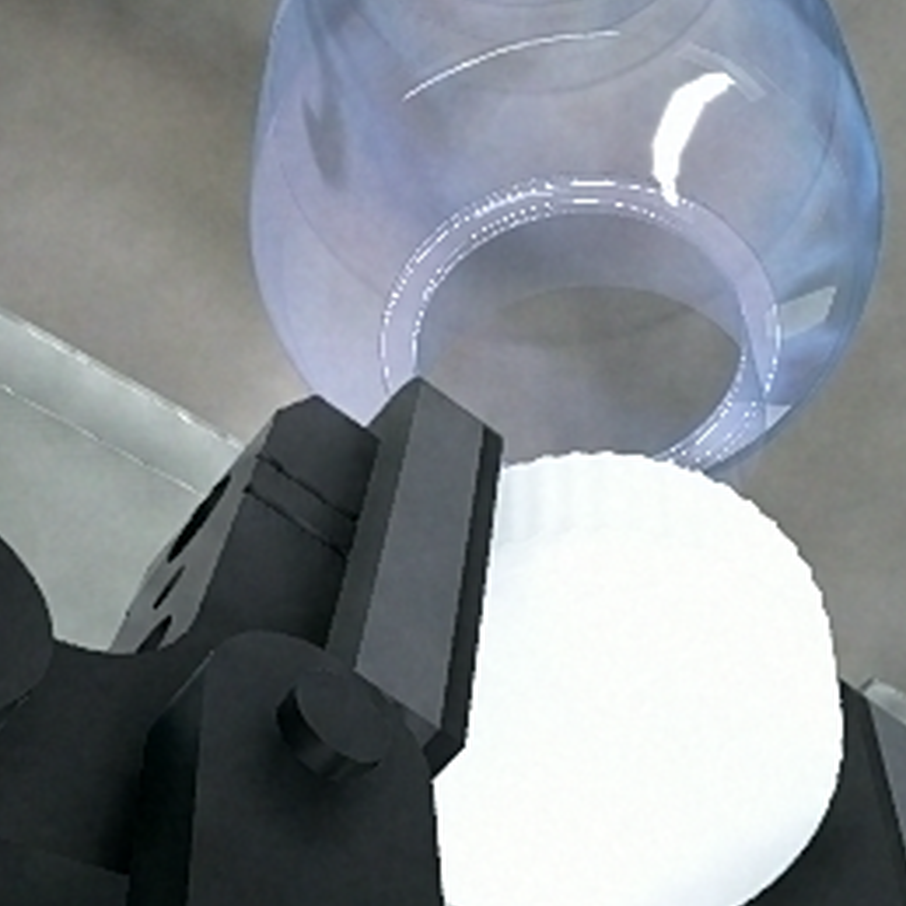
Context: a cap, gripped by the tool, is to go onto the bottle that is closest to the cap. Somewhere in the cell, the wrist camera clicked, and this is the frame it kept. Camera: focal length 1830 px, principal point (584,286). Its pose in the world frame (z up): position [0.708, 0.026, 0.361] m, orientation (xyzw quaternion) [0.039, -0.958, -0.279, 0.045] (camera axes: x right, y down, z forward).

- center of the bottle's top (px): (581,355)
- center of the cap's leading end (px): (596,657)
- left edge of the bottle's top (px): (379,376)
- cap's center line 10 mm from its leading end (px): (596,747)
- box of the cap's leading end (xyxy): [363, 449, 829, 846]
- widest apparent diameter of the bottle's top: 405 px
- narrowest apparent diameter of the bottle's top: 331 px
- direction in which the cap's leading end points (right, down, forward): [0.01, -0.38, 0.93]
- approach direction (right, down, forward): [-0.06, -0.54, 0.84]
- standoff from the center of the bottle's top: 24 mm
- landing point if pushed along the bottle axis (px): (575,442)
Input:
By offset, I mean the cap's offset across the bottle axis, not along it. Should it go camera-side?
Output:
Yes.
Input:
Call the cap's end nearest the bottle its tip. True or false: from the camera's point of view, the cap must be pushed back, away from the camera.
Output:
False
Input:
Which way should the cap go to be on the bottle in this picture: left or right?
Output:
right
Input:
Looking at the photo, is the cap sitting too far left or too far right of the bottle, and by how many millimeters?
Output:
Too far left, 1 mm
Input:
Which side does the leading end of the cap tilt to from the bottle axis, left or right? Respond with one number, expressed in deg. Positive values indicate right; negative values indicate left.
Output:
3
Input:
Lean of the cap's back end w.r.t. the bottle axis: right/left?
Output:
left
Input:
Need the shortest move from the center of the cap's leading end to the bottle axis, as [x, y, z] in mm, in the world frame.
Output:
[0.3, -8.4, 0.0]
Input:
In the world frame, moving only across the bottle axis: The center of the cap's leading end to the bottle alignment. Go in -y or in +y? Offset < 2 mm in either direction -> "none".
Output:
-y
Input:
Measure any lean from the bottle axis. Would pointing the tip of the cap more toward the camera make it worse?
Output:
No
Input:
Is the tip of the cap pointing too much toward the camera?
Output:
No
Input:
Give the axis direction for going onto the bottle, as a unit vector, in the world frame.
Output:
[0.00, 0.00, -1.00]
